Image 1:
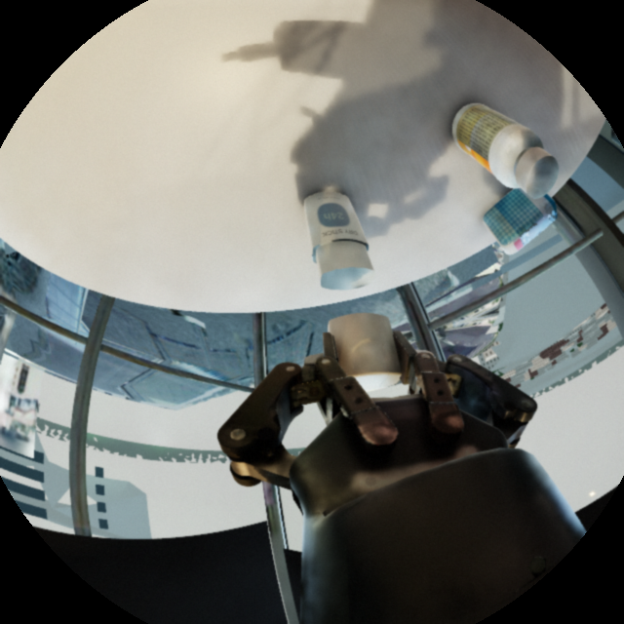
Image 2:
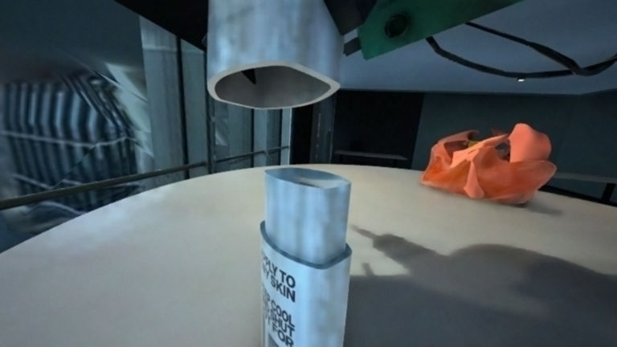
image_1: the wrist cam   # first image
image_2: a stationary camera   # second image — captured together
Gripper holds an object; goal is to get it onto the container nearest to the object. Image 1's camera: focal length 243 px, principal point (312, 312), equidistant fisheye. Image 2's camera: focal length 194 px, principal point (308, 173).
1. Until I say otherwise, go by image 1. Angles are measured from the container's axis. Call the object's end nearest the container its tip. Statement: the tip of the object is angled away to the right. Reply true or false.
true
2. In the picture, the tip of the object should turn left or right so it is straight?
left
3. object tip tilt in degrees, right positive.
3.1
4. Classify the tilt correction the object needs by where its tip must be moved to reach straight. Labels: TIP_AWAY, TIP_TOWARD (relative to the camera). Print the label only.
TIP_TOWARD
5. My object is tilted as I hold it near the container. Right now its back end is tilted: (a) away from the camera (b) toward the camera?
b
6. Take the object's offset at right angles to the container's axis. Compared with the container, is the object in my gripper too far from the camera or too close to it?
It's too far from the camera.
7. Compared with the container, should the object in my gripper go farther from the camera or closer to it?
It should go closer to the camera.
